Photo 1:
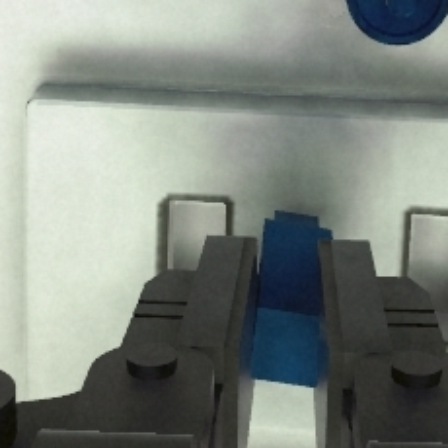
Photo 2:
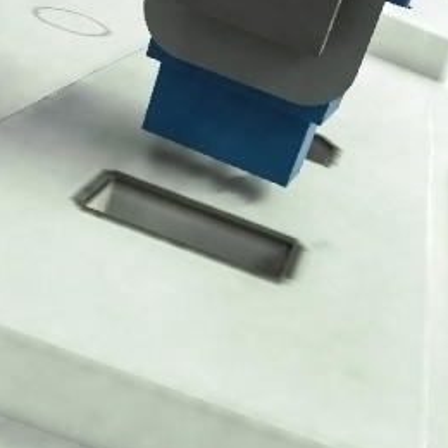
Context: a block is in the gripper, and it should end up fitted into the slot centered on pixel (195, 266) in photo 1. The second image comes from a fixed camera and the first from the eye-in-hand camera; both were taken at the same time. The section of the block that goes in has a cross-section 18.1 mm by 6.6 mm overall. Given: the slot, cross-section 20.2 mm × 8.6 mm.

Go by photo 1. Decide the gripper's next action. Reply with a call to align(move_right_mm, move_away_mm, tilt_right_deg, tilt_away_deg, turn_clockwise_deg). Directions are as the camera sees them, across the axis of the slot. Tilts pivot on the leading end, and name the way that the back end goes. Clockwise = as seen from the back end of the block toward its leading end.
align(-13.8, 2.2, 0, 0, -4)
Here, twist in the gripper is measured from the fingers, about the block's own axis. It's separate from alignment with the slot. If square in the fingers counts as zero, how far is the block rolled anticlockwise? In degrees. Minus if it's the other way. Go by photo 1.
-5
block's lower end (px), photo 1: (289, 270)
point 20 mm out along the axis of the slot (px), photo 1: (183, 322)
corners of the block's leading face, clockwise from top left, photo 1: (274, 209), (318, 214), (303, 330), (260, 324)
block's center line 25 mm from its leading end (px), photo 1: (289, 344)
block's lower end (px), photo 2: (222, 151)
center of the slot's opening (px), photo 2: (192, 223)
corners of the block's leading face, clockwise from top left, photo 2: (140, 128), (162, 115), (299, 172), (287, 189)
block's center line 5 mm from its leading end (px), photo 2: (236, 112)
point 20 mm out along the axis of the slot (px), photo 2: (256, 41)
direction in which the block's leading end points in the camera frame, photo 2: [-0.36, 0.89, 0.27]
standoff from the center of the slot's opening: 3 mm
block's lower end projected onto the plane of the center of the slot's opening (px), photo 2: (214, 174)
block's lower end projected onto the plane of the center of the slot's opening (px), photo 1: (289, 262)
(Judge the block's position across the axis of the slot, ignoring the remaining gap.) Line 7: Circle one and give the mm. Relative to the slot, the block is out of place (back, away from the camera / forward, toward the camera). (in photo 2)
Back, away from the camera, 14 mm
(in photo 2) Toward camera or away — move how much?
14 mm toward the camera.
